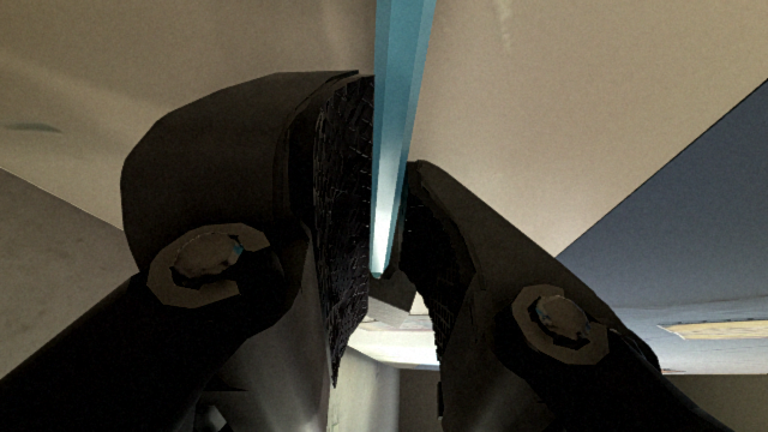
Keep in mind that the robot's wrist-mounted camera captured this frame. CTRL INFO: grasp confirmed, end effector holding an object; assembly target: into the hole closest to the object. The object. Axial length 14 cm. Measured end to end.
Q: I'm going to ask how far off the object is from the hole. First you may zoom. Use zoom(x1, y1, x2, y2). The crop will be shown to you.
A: zoom(300, 220, 420, 340)
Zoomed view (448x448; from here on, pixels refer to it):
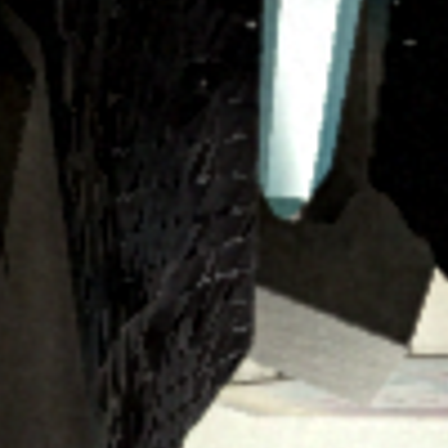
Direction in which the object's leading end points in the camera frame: [-0.06, 0.53, 0.84]
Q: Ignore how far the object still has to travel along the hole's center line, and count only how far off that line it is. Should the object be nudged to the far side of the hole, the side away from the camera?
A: Yes
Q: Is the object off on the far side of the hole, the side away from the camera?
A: No
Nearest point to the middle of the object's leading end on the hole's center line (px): [316, 179]
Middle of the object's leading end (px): [283, 216]
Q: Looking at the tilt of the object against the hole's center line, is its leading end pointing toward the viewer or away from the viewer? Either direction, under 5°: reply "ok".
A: Toward
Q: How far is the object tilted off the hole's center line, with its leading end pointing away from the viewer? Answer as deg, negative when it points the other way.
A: -6
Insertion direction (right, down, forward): [-0.05, 0.44, 0.90]
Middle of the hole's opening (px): [315, 186]
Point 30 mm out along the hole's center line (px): [331, 88]
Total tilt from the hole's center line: 6°
